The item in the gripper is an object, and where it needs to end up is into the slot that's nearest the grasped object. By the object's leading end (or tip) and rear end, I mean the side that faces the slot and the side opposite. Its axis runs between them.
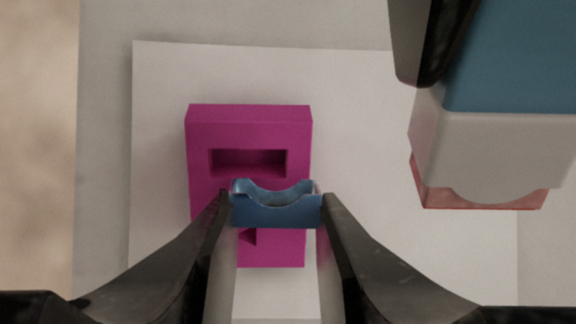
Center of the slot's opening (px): [248, 163]
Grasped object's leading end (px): [274, 194]
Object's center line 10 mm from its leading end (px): [275, 205]
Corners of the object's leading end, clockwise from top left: [232, 177], [317, 179], [315, 210], [232, 209]
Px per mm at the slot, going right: 3.3
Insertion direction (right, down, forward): [-0.04, -0.48, 0.88]
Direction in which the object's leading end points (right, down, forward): [-0.04, -0.22, 0.97]
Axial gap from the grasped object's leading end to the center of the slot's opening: 18 mm
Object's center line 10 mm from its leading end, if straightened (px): [275, 214]
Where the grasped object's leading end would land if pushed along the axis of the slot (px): [273, 163]
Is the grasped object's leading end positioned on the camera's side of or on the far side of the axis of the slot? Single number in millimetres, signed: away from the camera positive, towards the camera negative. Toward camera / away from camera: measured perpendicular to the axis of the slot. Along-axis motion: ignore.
0
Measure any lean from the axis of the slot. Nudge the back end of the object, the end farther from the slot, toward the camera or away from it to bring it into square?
Away from it
